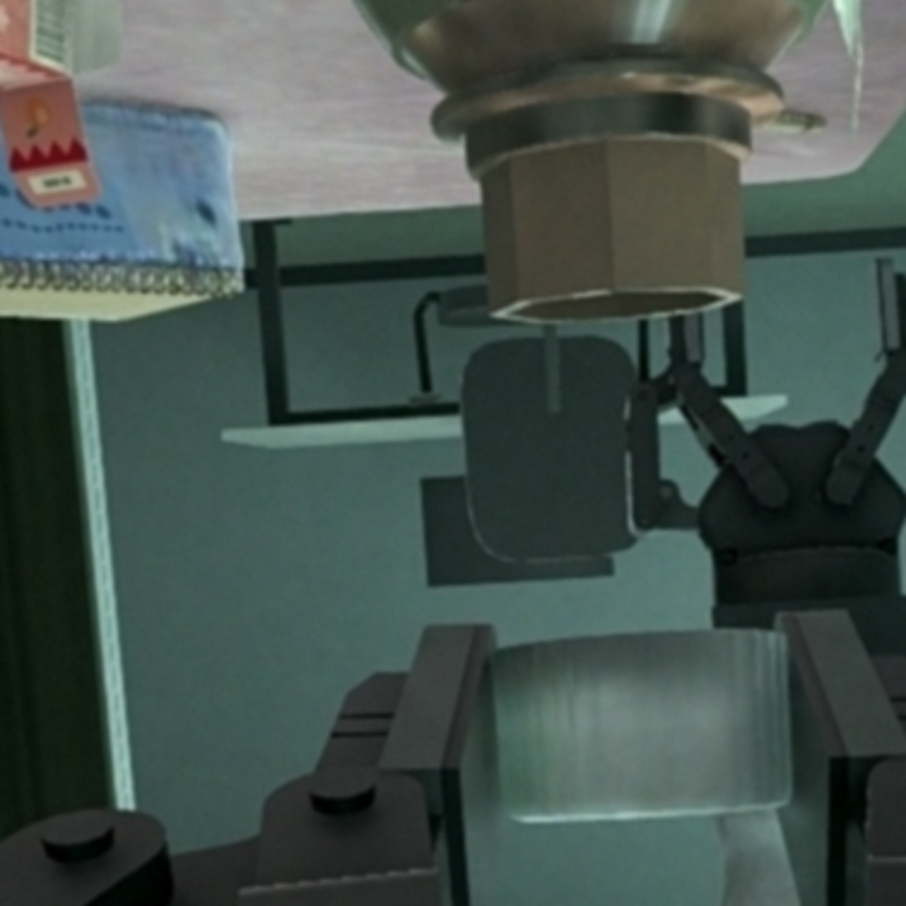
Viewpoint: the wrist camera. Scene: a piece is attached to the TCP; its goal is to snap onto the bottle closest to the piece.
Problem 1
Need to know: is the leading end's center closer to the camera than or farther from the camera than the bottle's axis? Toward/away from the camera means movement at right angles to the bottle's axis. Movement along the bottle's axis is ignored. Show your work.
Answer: Leading end at [639, 644], bottle at [617, 306]
Gap along the axis ≈ 31.7 mm
Pushed straight on, it lands at [620, 312]
Its miss has a component of 6.2 px farther from the camera
Scale that way ≈ 1.25 px/mm
Offset = 6.2 / 1.25 = 5.0 mm
Final answer: Farther
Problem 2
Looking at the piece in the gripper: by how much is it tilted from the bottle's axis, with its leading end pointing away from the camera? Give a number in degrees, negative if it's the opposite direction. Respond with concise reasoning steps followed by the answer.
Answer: Leading end at [639, 644]
10 mm back along its center line: [645, 746]
If it were straight, that would be at [644, 745]
The difference has a component of 2.8 px closer to the camera
At about 1.64 px/mm, that's 2.8 / 1.64 = 1.7 mm
Its tail end leans asin(1.7 / 10) = 10° that way, so its leading end points farther from the camera
Final answer: 10
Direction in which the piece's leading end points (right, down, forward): [-0.05, -1.00, 0.06]
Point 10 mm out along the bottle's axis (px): [624, 416]
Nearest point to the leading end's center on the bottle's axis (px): [637, 649]
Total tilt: 10 degrees
